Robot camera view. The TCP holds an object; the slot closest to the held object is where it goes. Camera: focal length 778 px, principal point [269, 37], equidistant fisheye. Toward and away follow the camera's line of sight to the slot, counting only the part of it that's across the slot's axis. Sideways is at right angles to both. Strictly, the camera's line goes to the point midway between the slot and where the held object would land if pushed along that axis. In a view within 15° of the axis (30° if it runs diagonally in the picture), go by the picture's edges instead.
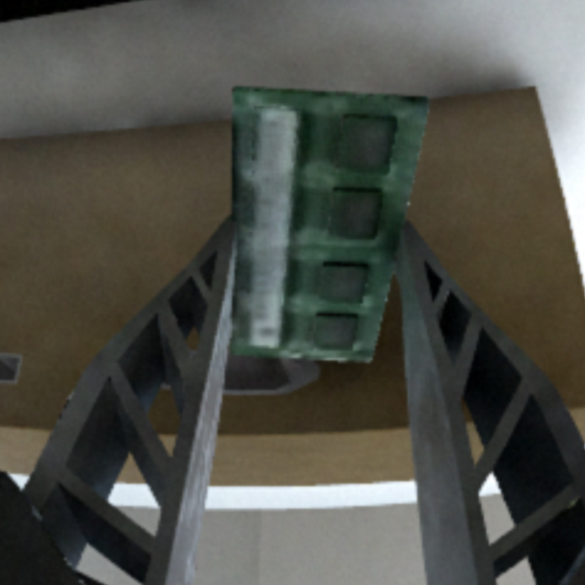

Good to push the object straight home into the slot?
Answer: No. Swing the object's rear end 16.0° left and 3.5° to the near side, pivoting on its leading end. Move the object 15.4 mm left and 11.7 mm to the far side. Then guide it straight in.
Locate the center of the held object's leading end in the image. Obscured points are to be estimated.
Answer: [300, 357]
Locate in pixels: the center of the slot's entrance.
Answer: [226, 372]
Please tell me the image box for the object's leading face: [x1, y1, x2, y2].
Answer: [229, 351, 371, 362]
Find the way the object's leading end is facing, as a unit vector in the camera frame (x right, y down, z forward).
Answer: [-0.04, 0.84, 0.54]
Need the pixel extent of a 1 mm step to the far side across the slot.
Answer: 4.0
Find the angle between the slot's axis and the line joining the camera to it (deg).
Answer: 26.4°
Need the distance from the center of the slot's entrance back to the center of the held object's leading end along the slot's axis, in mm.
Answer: 14.3 mm
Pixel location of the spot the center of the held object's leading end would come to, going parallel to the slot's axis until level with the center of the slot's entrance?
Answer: [311, 382]
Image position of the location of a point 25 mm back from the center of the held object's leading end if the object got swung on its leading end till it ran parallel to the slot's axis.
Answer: [278, 302]
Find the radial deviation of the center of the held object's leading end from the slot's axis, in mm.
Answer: 19.3 mm
